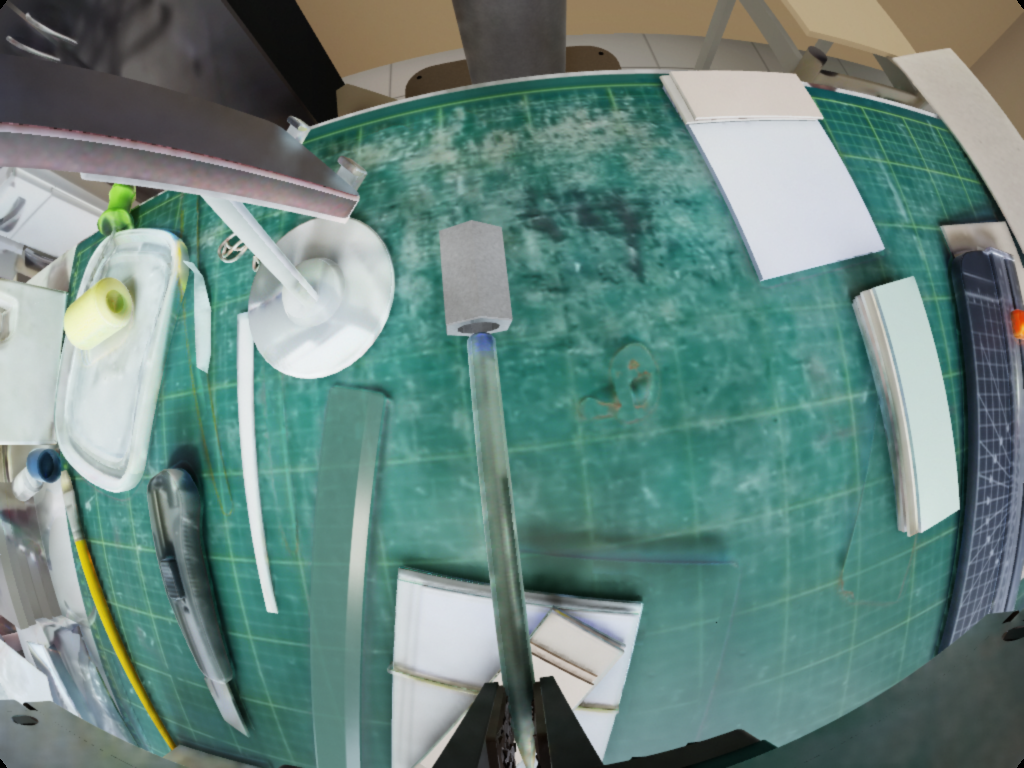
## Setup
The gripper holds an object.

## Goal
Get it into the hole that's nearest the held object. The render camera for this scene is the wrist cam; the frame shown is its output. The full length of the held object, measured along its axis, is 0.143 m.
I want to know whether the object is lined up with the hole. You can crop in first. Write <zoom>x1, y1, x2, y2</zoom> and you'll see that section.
<zoom>390, 240, 570, 420</zoom>
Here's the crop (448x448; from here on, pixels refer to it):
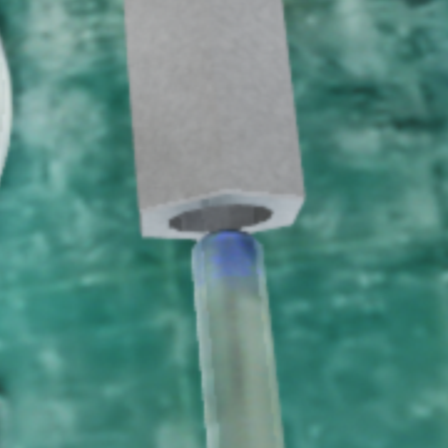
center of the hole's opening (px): x=220, y=219
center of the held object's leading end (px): x=226, y=241
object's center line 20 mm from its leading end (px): x=239, y=383
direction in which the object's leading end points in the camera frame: [-0.11, -0.93, 0.35]
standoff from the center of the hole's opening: 5.8 mm
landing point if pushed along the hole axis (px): x=221, y=200
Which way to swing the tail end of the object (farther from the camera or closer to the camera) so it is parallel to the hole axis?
farther
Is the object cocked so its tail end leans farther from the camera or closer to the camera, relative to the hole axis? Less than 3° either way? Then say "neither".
closer
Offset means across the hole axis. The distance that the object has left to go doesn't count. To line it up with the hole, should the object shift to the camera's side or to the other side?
the other side
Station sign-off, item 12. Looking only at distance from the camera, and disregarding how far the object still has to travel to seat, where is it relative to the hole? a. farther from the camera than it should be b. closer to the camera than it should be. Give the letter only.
b
